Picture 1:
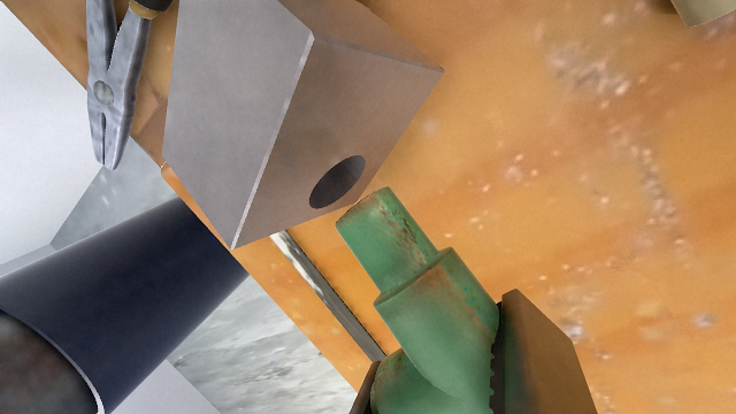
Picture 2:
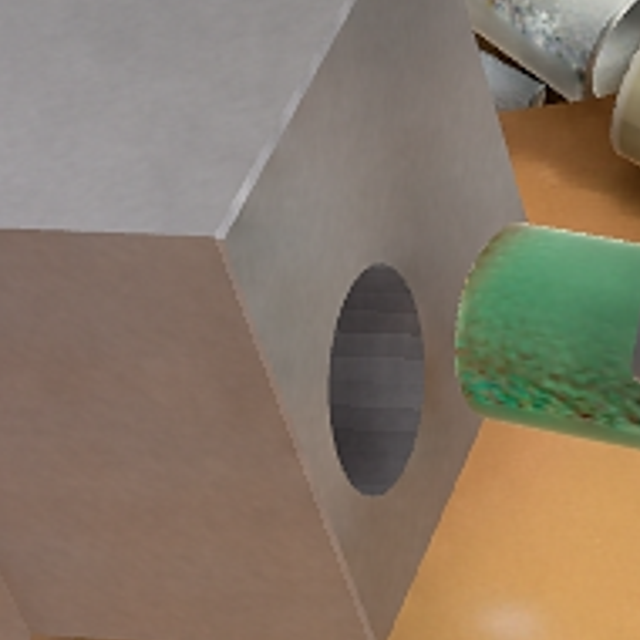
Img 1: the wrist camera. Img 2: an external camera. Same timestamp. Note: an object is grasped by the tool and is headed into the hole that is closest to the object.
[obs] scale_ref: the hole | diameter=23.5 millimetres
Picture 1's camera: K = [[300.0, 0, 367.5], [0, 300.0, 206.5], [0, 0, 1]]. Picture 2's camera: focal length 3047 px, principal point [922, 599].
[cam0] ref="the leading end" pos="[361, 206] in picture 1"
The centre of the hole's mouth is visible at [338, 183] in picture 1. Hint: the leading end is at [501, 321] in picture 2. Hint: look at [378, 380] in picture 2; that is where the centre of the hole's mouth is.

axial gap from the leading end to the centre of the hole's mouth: 13 mm
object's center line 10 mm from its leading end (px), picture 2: [591, 337]
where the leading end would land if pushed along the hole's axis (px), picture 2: [379, 315]

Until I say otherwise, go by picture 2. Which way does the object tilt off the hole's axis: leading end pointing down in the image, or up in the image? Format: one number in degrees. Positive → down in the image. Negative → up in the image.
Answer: -7

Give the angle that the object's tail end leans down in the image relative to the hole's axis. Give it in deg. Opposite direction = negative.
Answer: +7

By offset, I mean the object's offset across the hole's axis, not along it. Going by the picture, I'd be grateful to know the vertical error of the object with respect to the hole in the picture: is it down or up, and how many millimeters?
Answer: Up, 7 mm

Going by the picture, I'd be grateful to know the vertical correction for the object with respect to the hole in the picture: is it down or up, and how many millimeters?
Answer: Down, 7 mm
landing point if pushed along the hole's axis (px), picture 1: [333, 176]
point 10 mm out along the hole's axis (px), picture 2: [470, 385]
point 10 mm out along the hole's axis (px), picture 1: [358, 204]

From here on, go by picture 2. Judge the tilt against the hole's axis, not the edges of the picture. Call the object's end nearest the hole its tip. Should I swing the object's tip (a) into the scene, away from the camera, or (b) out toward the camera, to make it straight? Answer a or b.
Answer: b
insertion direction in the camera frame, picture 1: [-0.66, -0.70, 0.27]
